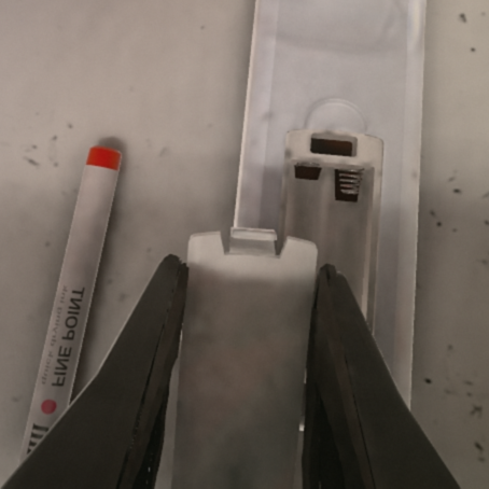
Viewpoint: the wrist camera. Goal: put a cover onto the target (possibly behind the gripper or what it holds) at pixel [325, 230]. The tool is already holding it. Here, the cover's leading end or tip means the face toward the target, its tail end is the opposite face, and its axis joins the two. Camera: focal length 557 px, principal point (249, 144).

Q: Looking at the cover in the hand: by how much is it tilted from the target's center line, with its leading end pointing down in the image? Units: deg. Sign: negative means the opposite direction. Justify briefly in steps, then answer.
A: Leading end at (251, 231)
10 mm back along its center line: (253, 246)
If it were straight, that would be at (251, 231)
The difference has a component of 15.1 px down in the image
At about 5.31 px/mm, that's 15.1 / 5.31 = 2.8 mm
Its tail end leans asin(2.8 / 10) = 16° that way, so its leading end points up in the image
Answer: -16

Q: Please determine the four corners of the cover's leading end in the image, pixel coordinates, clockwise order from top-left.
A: (231, 224), (273, 227), (272, 238), (230, 235)

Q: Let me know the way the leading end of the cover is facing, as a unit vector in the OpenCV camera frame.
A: [-0.03, -0.14, 0.99]

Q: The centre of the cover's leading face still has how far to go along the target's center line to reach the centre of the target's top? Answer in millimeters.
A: Hard to tell from nearly end-on: probably 21 to 36 mm. A look from the side would help.

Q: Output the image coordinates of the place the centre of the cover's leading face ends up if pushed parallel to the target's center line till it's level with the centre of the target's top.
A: (252, 231)
